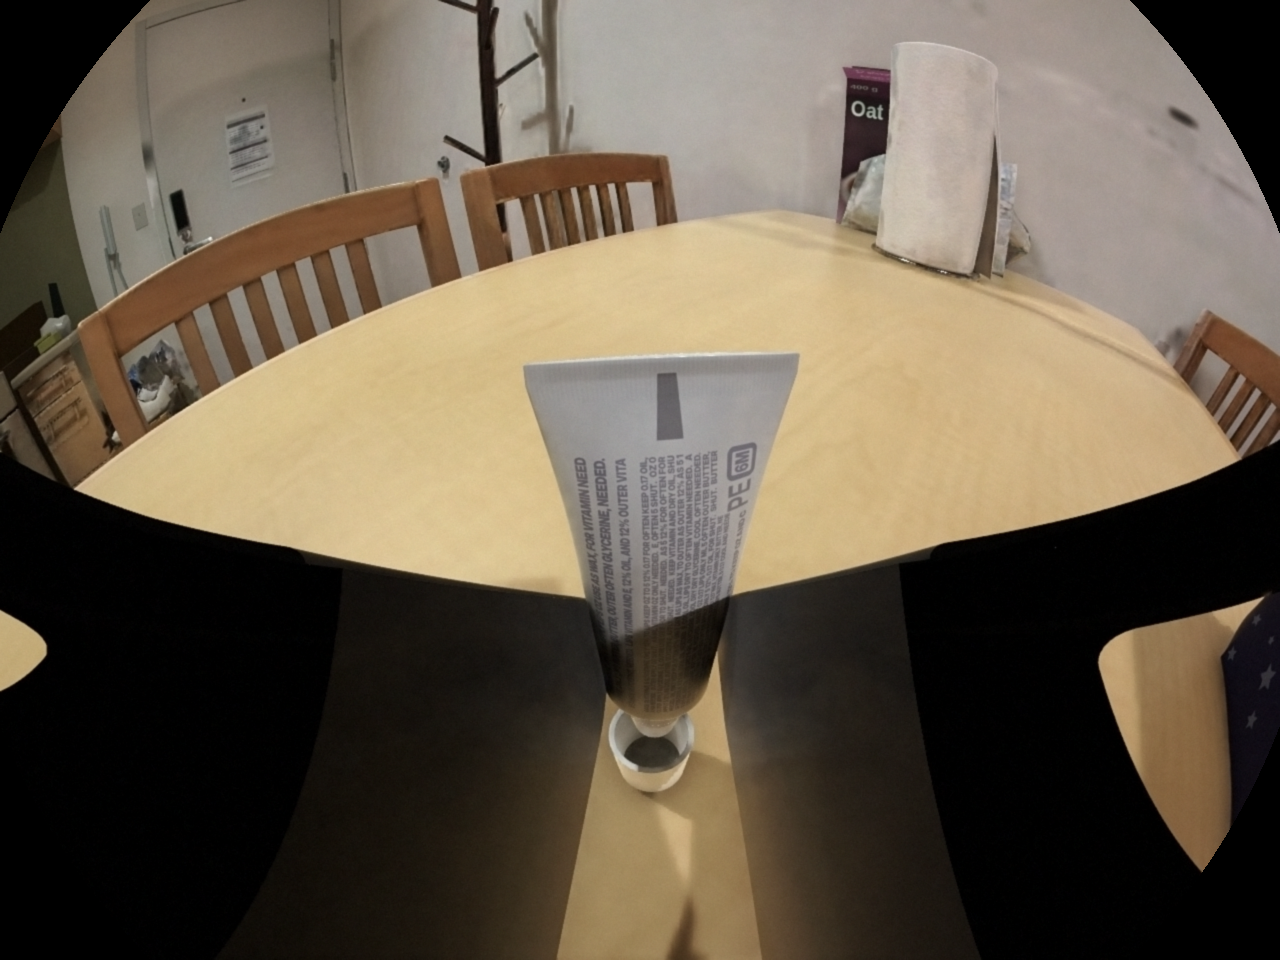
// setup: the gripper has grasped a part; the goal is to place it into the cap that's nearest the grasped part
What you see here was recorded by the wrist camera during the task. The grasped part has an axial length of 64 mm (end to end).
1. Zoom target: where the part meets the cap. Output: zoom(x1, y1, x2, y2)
zoom(540, 550, 740, 750)
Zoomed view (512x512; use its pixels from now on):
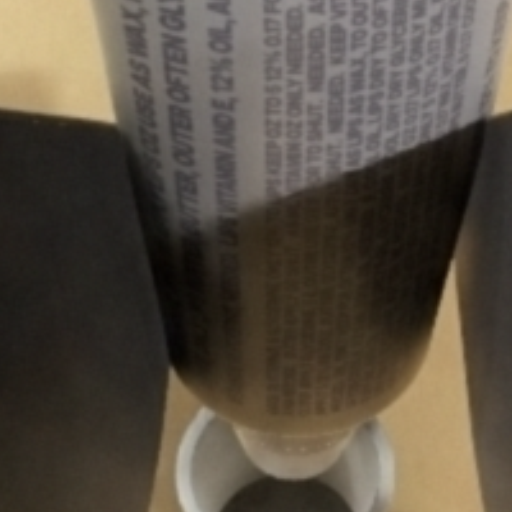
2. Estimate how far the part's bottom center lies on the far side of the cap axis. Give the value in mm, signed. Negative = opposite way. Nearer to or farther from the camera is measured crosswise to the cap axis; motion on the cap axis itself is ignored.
2
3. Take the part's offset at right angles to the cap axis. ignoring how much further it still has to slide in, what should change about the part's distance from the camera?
make it closer
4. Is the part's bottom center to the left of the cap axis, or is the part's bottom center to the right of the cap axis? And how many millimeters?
1 mm right
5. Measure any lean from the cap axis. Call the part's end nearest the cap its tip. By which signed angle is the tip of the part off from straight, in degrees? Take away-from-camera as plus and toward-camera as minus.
-5.3°
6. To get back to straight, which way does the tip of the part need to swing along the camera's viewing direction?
Away from the camera
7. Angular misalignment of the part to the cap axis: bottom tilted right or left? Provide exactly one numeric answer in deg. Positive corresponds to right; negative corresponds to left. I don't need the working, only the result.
-0.6
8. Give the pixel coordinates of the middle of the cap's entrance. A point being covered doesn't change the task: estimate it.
[285, 470]
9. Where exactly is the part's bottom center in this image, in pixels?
[293, 439]
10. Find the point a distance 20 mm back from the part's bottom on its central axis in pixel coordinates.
[300, 282]
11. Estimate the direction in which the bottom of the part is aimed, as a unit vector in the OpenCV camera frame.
[0.00, 0.83, 0.56]
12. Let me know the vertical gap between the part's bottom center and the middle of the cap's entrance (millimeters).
1
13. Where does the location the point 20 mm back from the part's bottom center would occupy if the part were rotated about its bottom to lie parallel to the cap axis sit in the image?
[296, 310]
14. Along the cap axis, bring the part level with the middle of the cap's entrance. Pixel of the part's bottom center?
[293, 445]
